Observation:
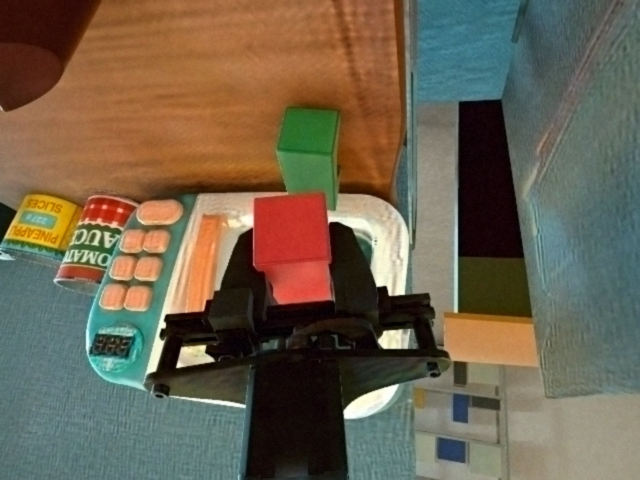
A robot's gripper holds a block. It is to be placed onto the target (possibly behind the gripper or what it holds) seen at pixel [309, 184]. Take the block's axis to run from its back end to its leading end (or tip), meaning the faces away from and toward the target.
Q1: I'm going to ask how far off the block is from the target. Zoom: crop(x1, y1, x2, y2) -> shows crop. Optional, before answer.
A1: crop(150, 0, 510, 360)
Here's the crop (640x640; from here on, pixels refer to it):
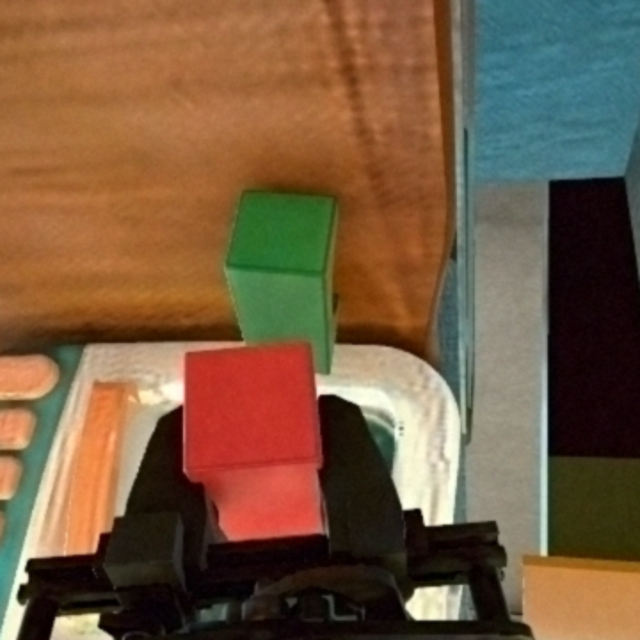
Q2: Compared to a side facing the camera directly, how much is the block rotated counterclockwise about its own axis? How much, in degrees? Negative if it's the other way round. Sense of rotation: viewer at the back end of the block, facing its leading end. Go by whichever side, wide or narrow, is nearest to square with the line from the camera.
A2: 5.3
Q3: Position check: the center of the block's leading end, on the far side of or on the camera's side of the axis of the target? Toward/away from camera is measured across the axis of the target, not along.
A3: Camera's side
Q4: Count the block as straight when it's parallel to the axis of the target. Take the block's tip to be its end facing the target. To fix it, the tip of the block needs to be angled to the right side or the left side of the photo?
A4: It needs to be angled to the right side.
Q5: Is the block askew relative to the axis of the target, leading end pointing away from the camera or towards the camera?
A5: Away
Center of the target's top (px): (282, 328)
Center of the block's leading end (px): (261, 401)
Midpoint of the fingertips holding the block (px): (262, 433)
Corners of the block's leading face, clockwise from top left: (182, 350), (311, 338), (321, 438), (225, 447)
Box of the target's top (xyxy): [221, 266, 331, 377]
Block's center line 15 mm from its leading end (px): (264, 453)
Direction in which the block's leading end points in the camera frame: [-0.07, -0.91, 0.40]
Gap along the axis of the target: 38.5 mm
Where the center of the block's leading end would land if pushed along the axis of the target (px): (284, 282)
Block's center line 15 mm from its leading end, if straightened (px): (252, 452)
